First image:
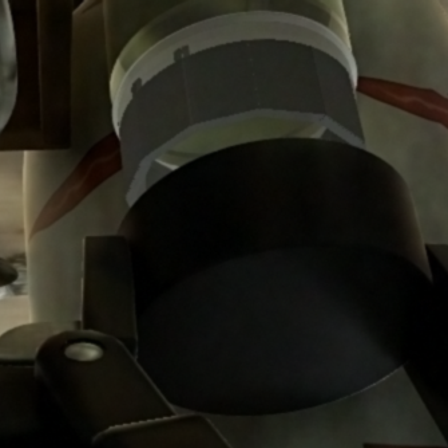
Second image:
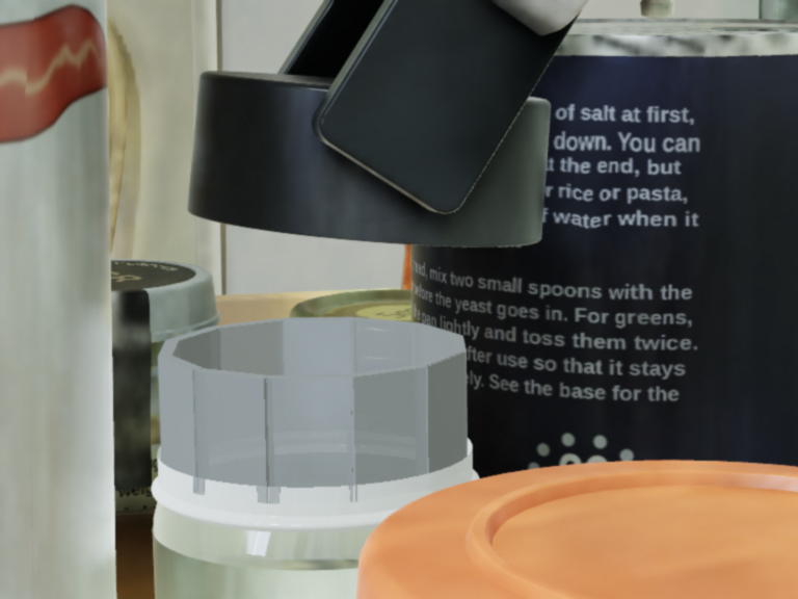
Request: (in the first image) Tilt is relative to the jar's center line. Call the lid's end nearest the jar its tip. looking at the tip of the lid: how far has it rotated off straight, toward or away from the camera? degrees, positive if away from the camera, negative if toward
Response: +6°
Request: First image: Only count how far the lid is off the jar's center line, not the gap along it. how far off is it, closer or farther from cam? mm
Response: closer, 7.9 mm
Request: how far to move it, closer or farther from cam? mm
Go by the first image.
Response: farther, 7.9 mm
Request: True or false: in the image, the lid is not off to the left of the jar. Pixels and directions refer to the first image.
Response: True
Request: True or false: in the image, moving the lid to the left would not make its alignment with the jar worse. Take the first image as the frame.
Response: True
